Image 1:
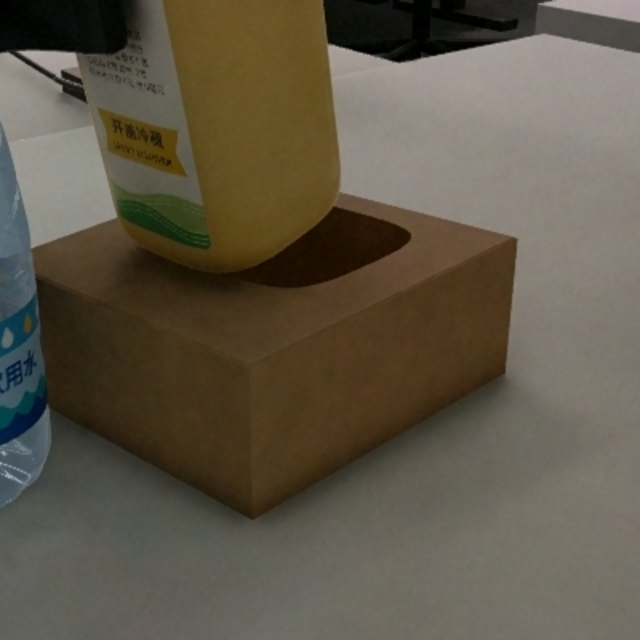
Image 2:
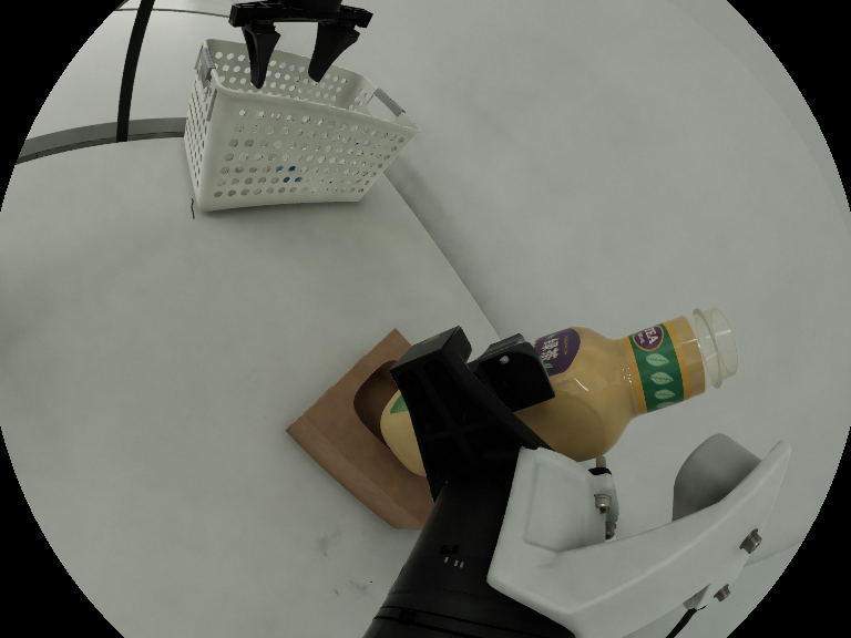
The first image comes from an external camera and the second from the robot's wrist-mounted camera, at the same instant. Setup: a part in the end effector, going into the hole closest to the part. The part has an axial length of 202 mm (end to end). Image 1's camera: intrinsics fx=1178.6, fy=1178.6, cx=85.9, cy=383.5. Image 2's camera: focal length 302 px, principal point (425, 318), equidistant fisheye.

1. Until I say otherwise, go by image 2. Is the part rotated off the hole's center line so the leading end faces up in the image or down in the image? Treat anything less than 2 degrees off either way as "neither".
Up

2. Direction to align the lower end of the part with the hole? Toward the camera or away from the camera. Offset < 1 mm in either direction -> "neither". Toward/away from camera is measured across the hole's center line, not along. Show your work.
Image 2: leading end at (414, 427), hole at (401, 407)
Image 1: leading end at (231, 216), hole at (286, 239)
Let g be the gap along the axis, d the offset away from image 2's camera, and s the offset downward in image 2
s ≈ 17.5 mm
In image 2 it looks 1.3 mm out along the axis: 0.61 g + 0.79 d - 0.05 s = 1.3
In image 1 it looks 7.8 mm out along the axis: 0.93 g - 0.33 d - 0.15 s = 7.8
Solving: g = 9.6 mm, d = -4.6 mm
Answer: Away

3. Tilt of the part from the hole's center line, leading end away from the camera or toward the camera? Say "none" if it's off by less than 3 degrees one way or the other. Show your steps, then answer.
Leading end at (414, 427)
50 mm back along its center line: (473, 417)
If it were straight, that would be at (461, 406)
The difference has a component of 7.6 px away from the camera
At about 1.08 px/mm, that's 7.6 / 1.08 = 7.0 mm
Its back end leans asin(7.0 / 50) = 8° that way, so its leading end points toward the camera
Answer: Toward

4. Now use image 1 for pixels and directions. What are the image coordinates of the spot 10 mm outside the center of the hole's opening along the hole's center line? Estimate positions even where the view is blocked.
(286, 210)

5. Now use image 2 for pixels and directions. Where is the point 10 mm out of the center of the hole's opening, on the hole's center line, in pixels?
(408, 403)

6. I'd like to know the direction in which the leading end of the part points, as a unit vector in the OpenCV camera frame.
[-0.76, 0.33, 0.56]

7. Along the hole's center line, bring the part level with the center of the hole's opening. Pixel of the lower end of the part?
(406, 430)

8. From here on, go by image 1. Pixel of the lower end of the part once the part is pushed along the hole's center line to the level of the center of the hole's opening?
(231, 243)
